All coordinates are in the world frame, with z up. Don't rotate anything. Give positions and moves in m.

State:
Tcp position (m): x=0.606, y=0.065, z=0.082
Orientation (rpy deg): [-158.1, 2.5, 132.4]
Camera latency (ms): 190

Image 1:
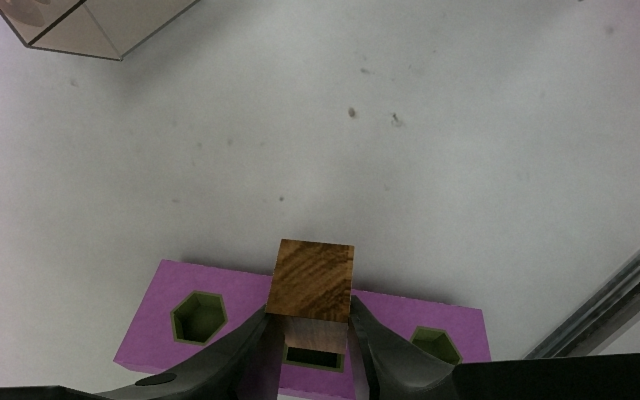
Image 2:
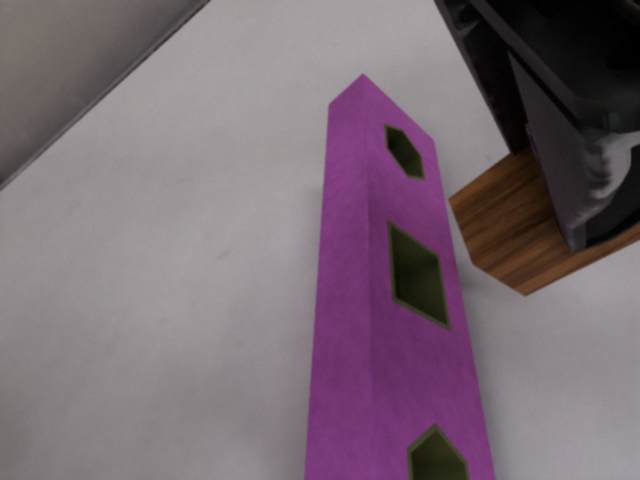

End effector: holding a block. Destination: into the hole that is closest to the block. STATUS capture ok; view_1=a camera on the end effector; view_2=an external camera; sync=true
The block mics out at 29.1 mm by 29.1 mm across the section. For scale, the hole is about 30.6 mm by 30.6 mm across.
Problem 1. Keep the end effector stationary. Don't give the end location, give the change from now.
x=0.000, y=0.000, z=0.000
